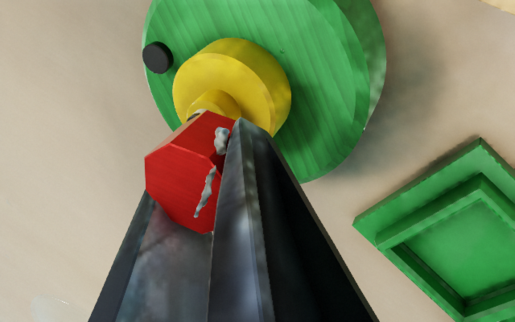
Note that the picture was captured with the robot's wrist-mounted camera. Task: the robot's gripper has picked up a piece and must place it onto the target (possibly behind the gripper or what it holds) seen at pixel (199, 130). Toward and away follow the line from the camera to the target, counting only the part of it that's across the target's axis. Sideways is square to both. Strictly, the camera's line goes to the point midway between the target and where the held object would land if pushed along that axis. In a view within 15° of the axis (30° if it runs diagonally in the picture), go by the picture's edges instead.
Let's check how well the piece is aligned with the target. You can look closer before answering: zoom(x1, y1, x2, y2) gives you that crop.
zoom(160, 40, 350, 230)
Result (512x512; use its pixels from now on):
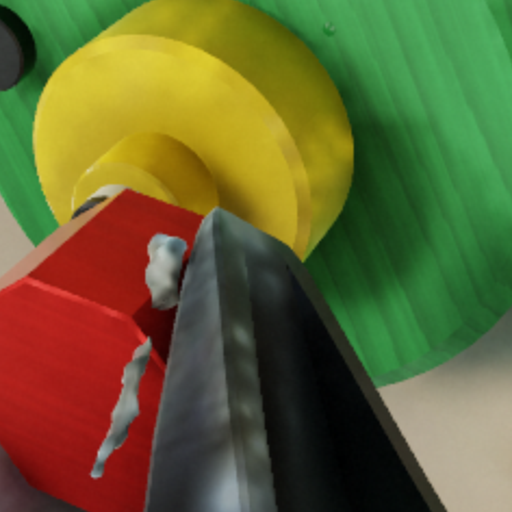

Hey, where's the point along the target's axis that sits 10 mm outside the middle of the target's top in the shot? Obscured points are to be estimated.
[47, 301]

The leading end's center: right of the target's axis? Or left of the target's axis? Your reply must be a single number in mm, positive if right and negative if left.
7

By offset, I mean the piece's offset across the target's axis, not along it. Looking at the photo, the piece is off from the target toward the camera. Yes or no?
Yes

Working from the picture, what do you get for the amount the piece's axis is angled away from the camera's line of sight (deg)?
44°

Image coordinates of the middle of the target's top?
[105, 243]

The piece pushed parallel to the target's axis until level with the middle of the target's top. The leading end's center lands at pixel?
[215, 252]

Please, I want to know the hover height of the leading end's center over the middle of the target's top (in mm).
9 mm

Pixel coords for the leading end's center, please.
[167, 306]

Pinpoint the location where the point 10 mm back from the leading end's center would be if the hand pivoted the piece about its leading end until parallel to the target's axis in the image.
[106, 375]
